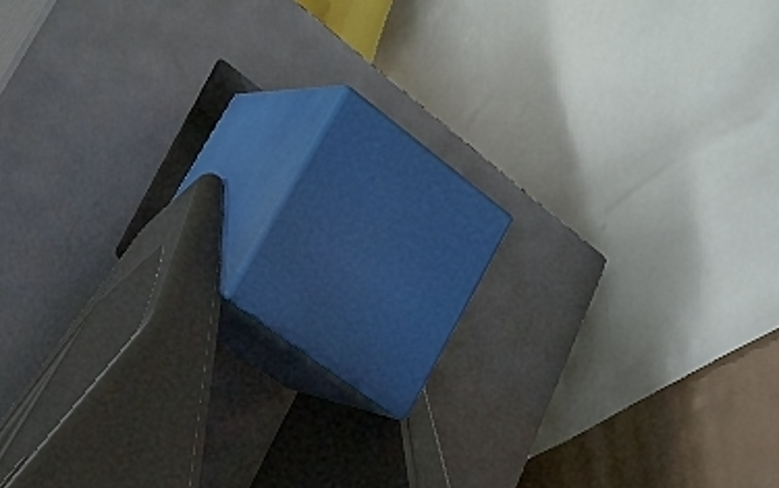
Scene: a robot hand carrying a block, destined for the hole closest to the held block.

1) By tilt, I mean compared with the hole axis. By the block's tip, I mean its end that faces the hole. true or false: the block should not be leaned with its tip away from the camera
true
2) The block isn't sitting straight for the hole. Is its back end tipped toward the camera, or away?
Toward
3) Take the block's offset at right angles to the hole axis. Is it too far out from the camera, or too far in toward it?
Too far in toward the camera, 0.9 mm.
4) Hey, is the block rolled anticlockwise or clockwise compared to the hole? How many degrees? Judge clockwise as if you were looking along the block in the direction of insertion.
0°
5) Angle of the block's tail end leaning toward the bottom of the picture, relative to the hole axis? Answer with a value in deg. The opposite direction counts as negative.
6
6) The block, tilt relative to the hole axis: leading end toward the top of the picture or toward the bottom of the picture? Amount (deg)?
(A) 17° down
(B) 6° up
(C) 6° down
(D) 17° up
B
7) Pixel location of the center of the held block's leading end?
[262, 242]
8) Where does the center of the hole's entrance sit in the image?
[255, 217]
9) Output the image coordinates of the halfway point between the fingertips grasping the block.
[280, 275]
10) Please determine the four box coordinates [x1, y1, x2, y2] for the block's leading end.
[123, 91, 389, 390]
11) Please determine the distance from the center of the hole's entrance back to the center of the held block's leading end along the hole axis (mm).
2.2
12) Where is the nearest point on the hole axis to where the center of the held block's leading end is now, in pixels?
[265, 216]
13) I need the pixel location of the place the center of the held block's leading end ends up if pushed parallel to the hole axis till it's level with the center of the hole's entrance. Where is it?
[252, 243]
